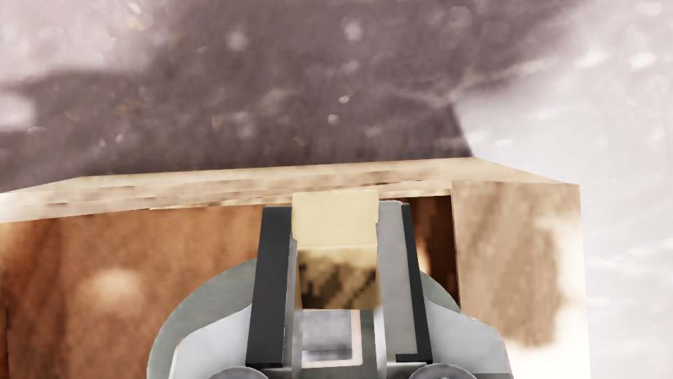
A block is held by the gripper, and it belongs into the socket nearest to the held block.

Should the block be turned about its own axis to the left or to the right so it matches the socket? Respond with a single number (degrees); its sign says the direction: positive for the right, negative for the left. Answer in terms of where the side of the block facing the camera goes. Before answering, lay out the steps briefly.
Across its leading end, its midline runs from [295, 280] to [380, 281]
Matched to the socket, that would run from [295, 280] to [380, 281]
So it's rolled about 0°
Answer: 0

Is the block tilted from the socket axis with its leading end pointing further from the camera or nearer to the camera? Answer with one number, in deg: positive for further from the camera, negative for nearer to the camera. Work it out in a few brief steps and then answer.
If it were straight, the block would be seen about 52° from end-on
It's seen about 37° from end-on
Its rear end leans 52 - 37 = 15° nearer to the camera, so its leading end points further from the camera
Answer: 15

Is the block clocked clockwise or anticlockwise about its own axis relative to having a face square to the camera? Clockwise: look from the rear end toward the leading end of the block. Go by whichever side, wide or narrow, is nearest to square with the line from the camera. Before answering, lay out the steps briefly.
Across its leading end, its midline runs from [295, 280] to [380, 281]
Square to the camera, that would run from [295, 279] to [380, 282]
So it's rolled about 2° anticlockwise
Answer: Anticlockwise

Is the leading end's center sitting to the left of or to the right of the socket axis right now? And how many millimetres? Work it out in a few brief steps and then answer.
Leading end at [338, 280], socket at [308, 335]
Gap along the axis ≈ 14.2 mm
Pushed straight in, it lands at [342, 332]
Its miss has a component of 34.9 px to the right
Scale that way ≈ 4.54 px/mm
Offset = 34.9 / 4.54 = 7.7 mm
Answer: Right, 7.7 mm

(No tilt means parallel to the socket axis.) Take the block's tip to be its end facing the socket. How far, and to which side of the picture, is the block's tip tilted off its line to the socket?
4° to the left

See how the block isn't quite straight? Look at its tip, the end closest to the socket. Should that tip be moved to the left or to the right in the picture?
Right
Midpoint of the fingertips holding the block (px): [337, 235]
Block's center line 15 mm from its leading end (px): [340, 233]
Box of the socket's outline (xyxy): [261, 309, 352, 364]
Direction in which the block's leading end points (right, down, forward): [-0.01, 0.71, 0.71]
